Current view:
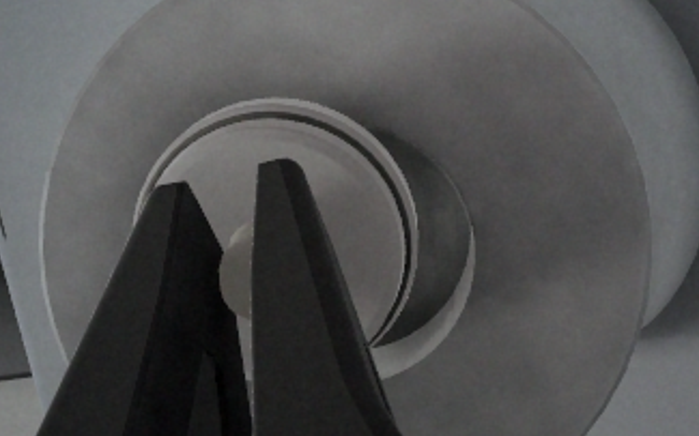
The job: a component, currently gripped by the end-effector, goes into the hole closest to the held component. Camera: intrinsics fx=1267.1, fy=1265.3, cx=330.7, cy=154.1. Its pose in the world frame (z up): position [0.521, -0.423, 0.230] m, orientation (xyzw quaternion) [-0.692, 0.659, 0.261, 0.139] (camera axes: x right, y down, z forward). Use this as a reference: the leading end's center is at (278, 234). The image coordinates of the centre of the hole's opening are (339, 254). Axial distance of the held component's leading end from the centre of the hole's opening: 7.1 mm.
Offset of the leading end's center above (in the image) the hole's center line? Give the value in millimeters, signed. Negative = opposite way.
3.7
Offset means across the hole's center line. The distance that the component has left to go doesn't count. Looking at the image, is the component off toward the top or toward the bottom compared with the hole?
It's off toward the top of the image.
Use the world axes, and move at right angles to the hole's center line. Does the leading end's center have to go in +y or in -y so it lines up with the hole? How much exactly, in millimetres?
-y, 5.3 mm
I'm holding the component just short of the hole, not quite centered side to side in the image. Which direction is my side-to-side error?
Leftward.
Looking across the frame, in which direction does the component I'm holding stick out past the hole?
To the left.
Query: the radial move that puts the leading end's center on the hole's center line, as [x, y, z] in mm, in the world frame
[-3.7, -5.3, -2.7]
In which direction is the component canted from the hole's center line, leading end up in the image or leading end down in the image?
Up
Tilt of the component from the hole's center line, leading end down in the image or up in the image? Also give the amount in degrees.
Up, 4 deg
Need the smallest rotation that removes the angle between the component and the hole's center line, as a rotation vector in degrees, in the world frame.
[0, 3, 2]
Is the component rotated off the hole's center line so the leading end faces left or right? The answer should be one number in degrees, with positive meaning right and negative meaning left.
0
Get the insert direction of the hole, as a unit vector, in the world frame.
[-0.05, 0.48, -0.88]
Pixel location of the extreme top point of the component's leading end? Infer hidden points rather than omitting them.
(277, 96)
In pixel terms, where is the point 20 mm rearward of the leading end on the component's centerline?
(255, 288)
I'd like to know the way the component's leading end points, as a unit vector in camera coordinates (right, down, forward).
[0.07, -0.19, 0.98]
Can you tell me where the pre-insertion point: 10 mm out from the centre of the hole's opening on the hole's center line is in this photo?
(332, 274)
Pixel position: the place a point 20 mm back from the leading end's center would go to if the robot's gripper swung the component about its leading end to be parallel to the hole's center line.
(253, 275)
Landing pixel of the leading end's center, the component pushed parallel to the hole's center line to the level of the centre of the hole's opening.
(286, 222)
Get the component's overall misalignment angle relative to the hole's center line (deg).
4 deg
